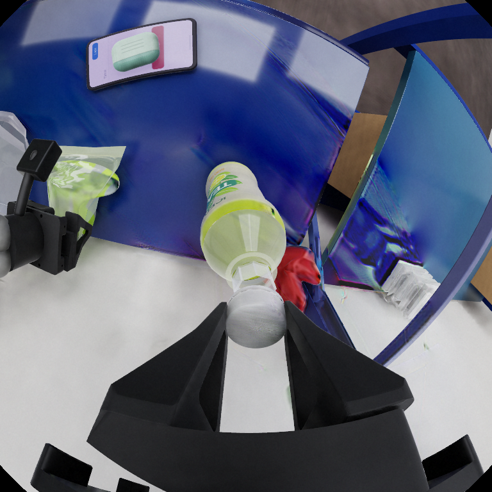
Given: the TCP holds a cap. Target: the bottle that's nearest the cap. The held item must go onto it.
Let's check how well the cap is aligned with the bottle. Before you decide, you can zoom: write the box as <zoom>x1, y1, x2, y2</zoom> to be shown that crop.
<zoom>210, 240, 320, 350</zoom>
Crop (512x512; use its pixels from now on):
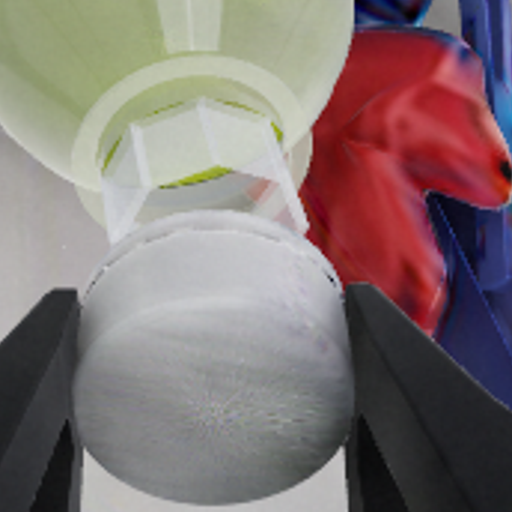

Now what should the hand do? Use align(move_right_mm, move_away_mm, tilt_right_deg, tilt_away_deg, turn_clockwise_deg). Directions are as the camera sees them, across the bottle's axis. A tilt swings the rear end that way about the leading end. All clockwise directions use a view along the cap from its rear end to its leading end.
align(2.3, -3.0, 8, 11, 0)

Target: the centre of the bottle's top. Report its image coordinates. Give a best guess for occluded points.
(211, 234)

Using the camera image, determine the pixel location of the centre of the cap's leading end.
(213, 321)

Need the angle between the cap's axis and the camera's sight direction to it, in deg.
38°

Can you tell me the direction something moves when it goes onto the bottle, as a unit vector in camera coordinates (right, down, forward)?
[-0.14, -0.53, 0.84]

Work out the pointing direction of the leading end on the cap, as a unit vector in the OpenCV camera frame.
[0.03, -0.38, 0.92]

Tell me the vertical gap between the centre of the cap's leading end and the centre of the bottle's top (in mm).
11 mm

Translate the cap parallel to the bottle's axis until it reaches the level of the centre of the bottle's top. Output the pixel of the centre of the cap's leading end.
(197, 255)

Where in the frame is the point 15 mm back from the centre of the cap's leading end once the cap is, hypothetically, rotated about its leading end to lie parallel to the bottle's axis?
(237, 424)
